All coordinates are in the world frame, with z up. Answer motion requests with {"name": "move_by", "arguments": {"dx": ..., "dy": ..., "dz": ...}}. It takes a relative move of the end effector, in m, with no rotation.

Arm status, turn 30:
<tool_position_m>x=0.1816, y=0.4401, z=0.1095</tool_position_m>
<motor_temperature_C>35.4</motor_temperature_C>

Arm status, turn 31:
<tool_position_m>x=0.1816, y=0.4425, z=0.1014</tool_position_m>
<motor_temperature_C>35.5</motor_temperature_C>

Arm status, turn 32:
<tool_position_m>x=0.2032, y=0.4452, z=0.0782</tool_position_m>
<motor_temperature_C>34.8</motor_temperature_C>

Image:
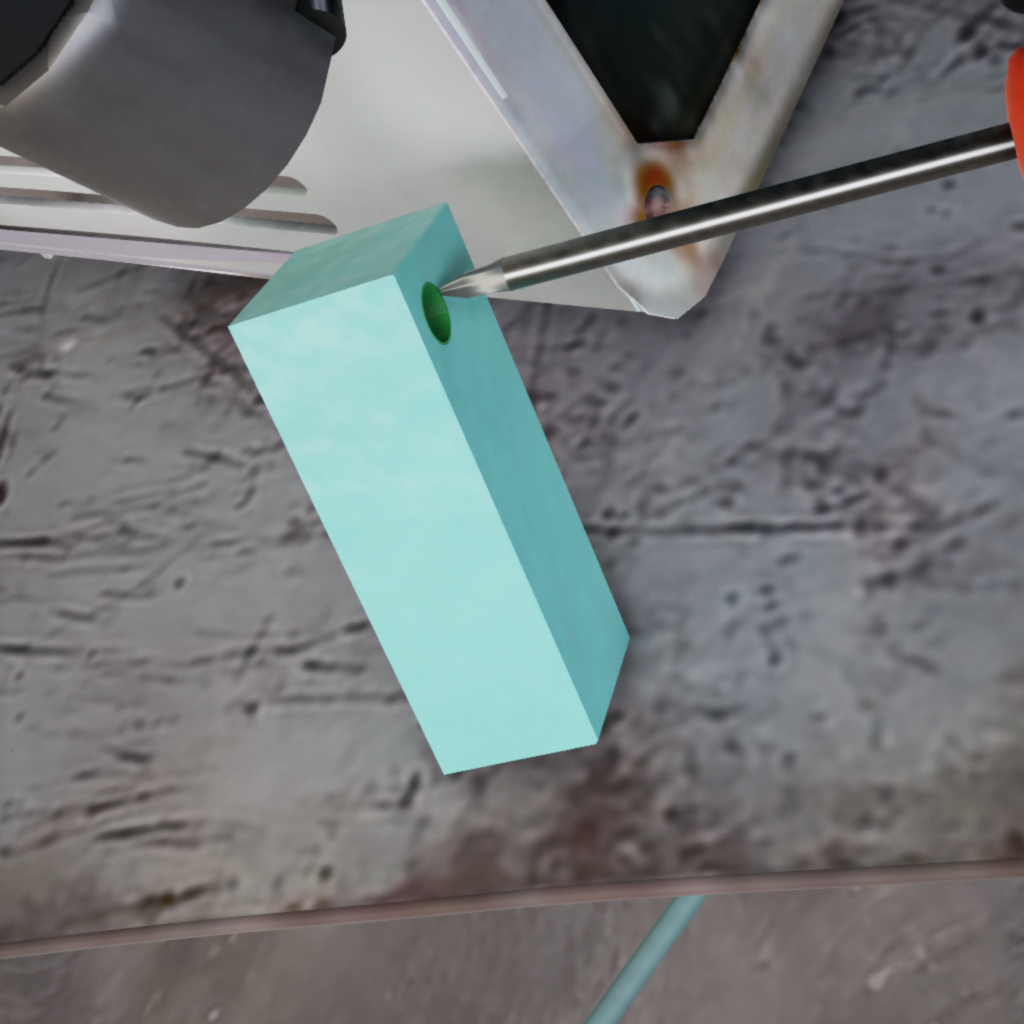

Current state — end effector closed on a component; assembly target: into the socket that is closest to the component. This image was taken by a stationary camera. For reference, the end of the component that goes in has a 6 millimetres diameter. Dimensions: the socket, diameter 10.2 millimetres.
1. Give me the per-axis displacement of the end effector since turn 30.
x=0.0216, y=0.0051, z=-0.0313

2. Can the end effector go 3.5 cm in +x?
{"name": "move_by", "arguments": {"dx": 0.0350, "dy": 0.0000, "dz": 0.0000}}

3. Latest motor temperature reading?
34.8 C
